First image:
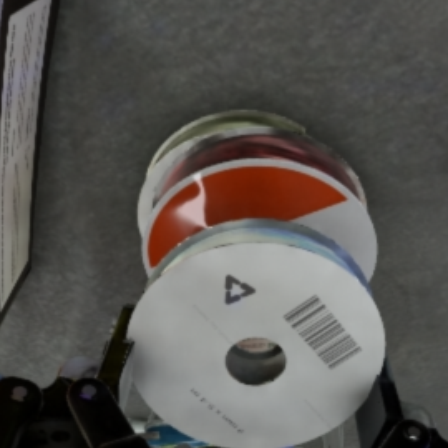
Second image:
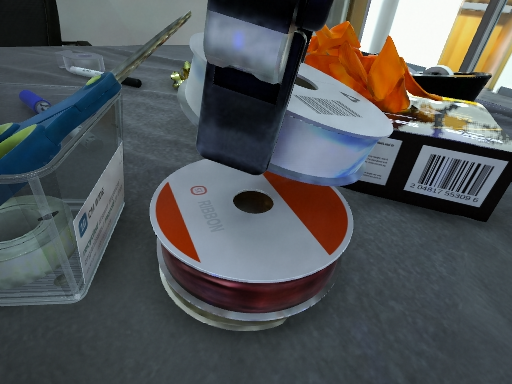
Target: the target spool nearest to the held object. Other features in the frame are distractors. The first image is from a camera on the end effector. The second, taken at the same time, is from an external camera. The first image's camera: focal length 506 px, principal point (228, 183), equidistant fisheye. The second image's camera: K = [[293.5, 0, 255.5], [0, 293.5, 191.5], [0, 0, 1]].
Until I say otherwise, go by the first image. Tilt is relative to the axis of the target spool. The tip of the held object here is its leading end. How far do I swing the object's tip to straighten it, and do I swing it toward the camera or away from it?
16.3°, toward the camera

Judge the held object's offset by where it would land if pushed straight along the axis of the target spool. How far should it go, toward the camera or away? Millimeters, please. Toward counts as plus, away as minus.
-6 mm

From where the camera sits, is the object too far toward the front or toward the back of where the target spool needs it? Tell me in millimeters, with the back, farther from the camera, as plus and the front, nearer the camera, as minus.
-6 mm
